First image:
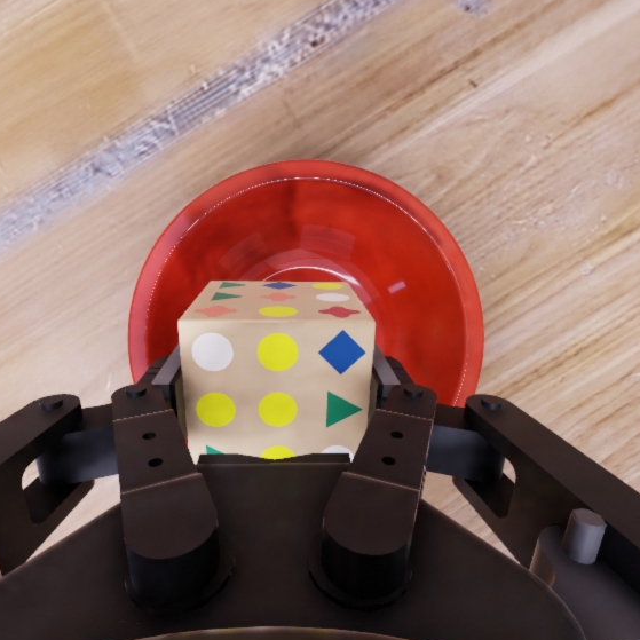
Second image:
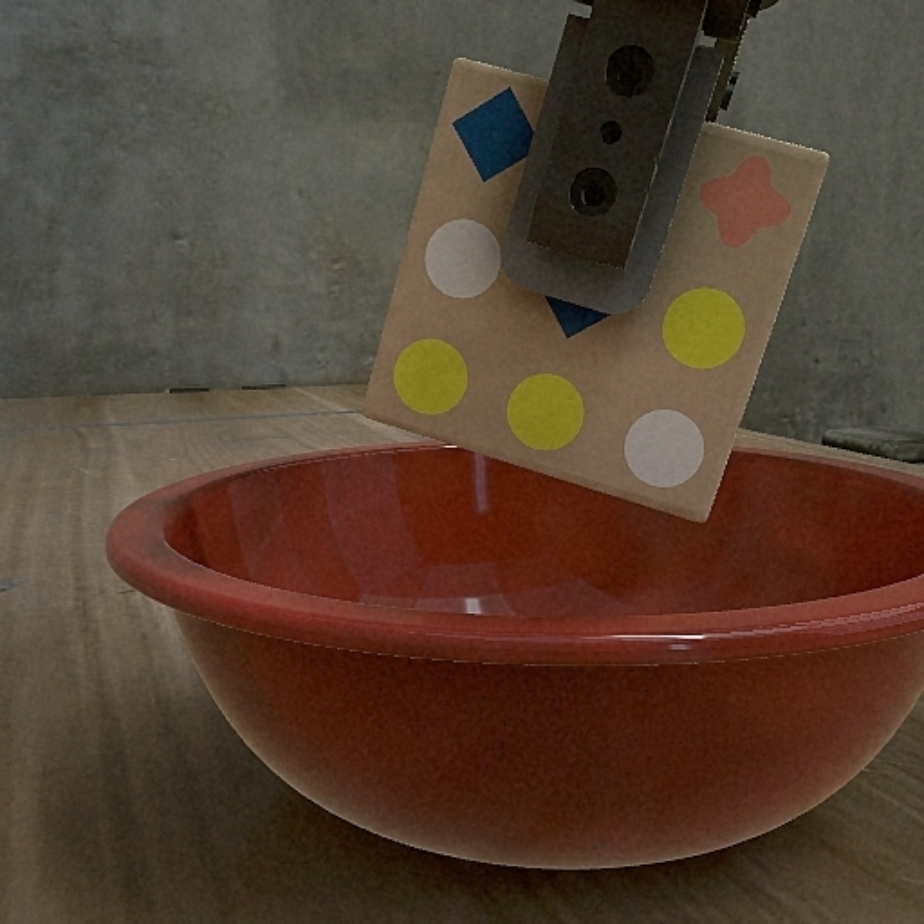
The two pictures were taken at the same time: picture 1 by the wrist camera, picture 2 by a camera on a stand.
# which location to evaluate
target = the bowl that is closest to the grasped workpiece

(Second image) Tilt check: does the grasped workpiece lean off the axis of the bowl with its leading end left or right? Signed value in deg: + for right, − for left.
-16
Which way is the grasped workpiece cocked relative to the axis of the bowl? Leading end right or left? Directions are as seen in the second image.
Left
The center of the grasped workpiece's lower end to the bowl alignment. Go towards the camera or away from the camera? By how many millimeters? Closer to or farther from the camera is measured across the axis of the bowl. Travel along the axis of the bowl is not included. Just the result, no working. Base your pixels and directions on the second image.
Away, 13 mm
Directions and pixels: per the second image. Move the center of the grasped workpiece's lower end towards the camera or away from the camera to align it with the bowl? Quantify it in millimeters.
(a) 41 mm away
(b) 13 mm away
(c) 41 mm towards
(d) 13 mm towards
b
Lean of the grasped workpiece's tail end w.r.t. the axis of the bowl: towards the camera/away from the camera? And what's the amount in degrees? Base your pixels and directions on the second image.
Towards, 1°
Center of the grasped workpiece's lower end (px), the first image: (279, 345)
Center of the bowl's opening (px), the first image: (308, 342)
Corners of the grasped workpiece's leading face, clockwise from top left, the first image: (209, 280), (348, 281), (341, 403), (216, 404)
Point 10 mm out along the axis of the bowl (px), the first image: (309, 343)
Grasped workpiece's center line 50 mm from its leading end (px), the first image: (278, 399)
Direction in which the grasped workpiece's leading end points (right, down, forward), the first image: [-0.04, -0.34, 0.94]
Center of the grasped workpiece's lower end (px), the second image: (547, 446)
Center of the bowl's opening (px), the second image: (551, 496)
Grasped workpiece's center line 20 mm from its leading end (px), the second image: (580, 339)
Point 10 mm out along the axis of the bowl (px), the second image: (551, 446)
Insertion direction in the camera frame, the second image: [0.01, 0.99, 0.17]
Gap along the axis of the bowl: 12 mm
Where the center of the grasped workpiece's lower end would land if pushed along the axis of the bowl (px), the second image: (547, 511)
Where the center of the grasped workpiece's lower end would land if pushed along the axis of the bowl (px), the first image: (279, 343)
